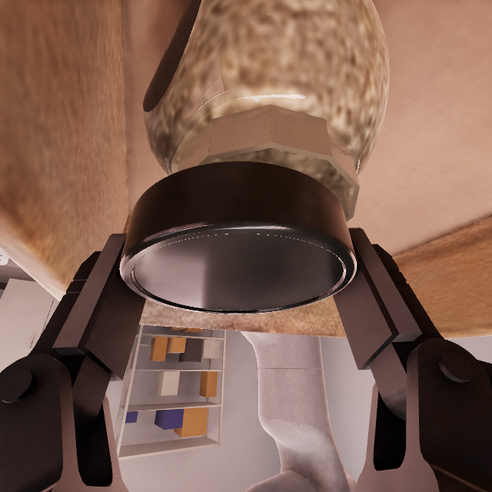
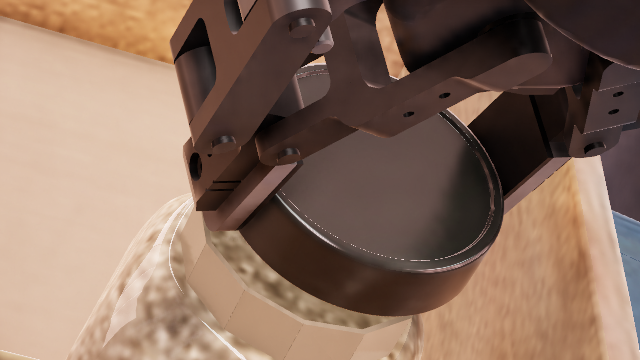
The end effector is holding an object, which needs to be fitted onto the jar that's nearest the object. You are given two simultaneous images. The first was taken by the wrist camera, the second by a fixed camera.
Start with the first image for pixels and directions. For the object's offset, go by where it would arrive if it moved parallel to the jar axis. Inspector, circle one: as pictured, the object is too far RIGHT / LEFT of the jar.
Left

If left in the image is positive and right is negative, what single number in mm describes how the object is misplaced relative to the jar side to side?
+8.0 mm

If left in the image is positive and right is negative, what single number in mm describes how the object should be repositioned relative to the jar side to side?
-8.0 mm

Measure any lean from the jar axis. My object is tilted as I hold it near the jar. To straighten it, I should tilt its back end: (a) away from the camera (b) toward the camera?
a

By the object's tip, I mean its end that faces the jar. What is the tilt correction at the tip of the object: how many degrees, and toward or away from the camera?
3° toward the camera

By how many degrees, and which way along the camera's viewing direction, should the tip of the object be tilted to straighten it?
3° toward the camera

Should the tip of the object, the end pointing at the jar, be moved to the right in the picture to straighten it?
Yes

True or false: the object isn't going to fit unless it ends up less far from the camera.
True

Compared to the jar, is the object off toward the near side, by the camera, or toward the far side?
Toward the far side, 2.9 mm.
